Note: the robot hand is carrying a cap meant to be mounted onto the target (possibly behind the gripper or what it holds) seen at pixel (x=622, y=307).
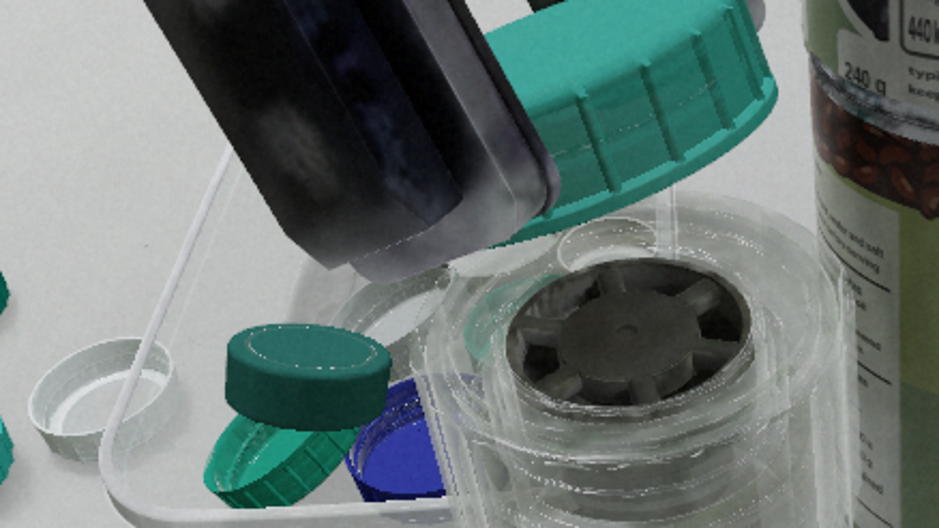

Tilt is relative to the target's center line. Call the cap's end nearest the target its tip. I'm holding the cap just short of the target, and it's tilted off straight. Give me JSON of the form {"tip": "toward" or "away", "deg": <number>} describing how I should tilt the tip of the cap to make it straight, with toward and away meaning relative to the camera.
{"tip": "away", "deg": 14}

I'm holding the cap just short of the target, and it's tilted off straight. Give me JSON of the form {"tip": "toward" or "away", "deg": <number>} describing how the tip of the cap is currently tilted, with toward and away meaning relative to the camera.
{"tip": "toward", "deg": 14}

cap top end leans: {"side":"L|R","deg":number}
{"side":"L","deg":11}

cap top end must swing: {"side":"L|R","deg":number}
{"side":"R","deg":11}

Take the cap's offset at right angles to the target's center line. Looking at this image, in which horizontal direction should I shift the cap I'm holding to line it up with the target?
To the right.

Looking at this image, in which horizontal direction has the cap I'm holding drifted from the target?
To the left.

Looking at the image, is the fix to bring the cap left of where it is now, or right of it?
The fix is to bring it right.

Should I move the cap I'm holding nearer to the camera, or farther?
I should move it nearer.

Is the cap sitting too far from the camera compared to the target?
Yes

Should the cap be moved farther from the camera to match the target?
No
